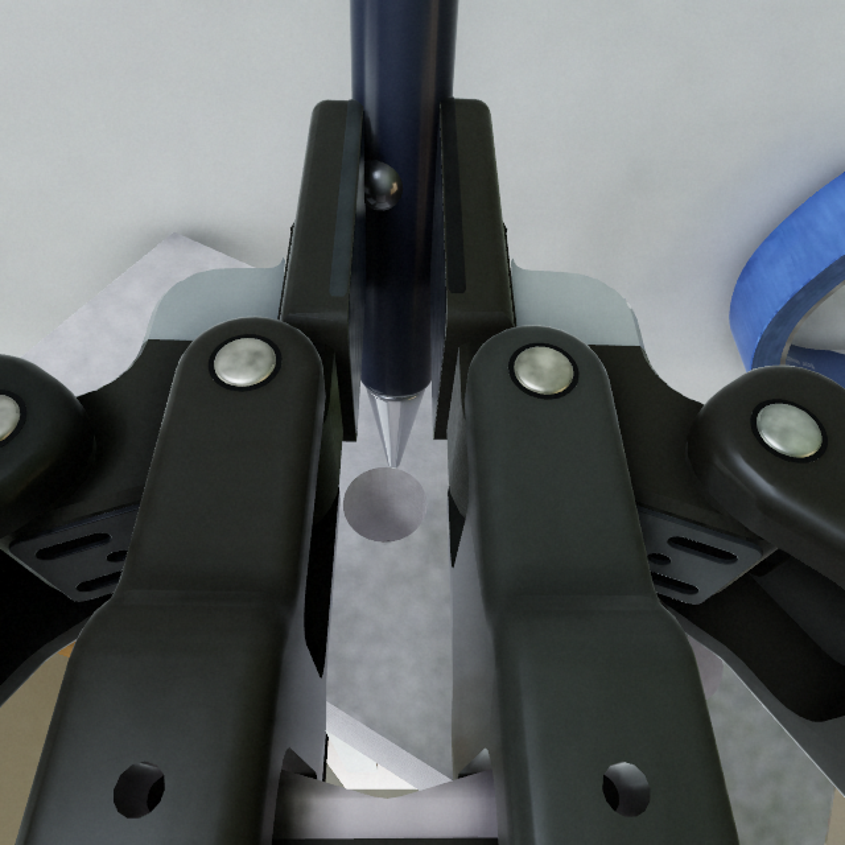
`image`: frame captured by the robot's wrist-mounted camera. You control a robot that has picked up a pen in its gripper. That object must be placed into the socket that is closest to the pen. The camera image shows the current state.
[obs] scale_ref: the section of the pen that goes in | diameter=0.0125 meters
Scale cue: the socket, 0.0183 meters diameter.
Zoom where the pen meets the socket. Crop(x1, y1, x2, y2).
crop(140, 290, 560, 710)
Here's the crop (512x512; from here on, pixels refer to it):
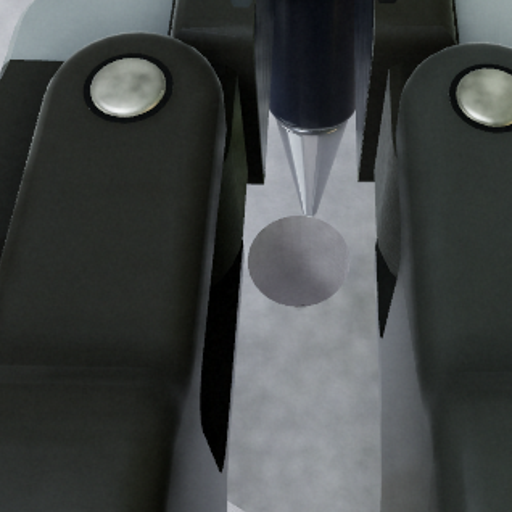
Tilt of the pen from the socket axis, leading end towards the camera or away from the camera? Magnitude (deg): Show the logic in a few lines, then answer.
Leading end at [309, 213]
30 mm back along its center line: [313, 40]
If it were straight, that would be at [309, 85]
The difference has a component of 50.6 px away from the camera
At about 6.09 px/mm, that's 50.6 / 6.09 = 8.3 mm
Its back end leans asin(8.3 / 30) = 16° that way, so its leading end points towards the camera
=> towards, 16°
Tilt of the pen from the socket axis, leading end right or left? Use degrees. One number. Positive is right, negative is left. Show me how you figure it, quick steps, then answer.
Leading end at [309, 213]
30 mm back along its center line: [313, 40]
If it were straight, that would be at [309, 85]
The difference has a component of 5.4 px right
At about 8.11 px/mm, that's 5.4 / 8.11 = 0.7 mm
Its back end leans asin(0.7 / 30) = 1° that way, so its leading end points left
=> -1
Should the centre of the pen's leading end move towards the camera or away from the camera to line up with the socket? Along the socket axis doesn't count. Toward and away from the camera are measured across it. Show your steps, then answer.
Leading end at [309, 213], socket at [298, 259]
Gap along the axis ≈ 23.0 mm
Pushed straight in, it lands at [309, 280]
Its miss has a component of 21.7 px towards the camera
Scale that way ≈ 5.1 px/mm
Offset = 21.7 / 5.1 = 4.3 mm
=> away
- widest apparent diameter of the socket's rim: 102 px
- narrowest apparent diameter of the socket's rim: 91 px
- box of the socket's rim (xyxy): [247, 215, 349, 306]
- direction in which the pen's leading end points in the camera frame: [-0.04, 0.77, 0.63]
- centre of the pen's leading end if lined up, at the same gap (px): [297, 190]
